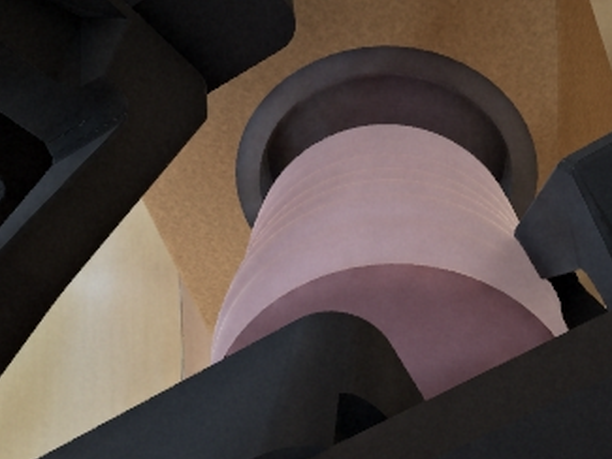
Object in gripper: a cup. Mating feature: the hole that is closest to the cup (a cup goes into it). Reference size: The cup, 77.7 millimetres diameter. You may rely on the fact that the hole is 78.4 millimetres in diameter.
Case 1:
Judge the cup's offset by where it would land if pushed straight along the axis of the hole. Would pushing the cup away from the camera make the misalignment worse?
Yes

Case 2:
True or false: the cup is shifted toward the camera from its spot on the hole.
False

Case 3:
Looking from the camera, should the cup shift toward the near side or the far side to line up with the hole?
Near side

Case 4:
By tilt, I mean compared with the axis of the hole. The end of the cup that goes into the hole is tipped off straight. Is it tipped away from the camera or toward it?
away
